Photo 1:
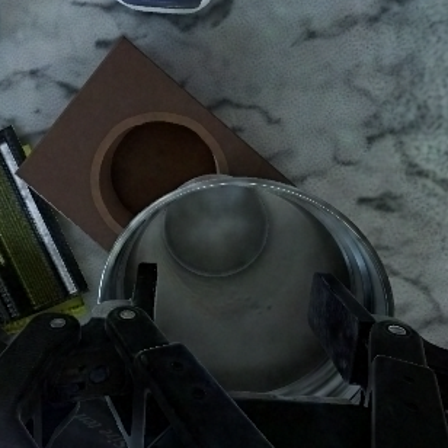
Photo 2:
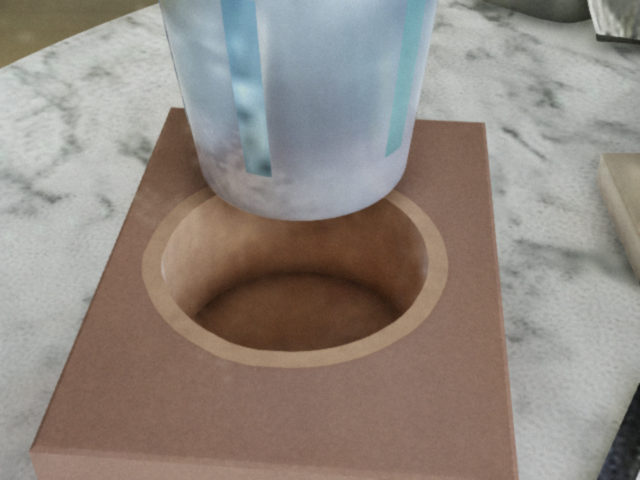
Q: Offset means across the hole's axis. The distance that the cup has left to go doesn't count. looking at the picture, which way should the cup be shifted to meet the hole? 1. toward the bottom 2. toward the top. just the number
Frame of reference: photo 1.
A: 2

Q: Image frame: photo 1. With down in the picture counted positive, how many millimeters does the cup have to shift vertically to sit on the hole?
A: -26 mm

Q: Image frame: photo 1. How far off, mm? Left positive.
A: -35 mm

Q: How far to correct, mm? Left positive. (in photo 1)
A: 35 mm
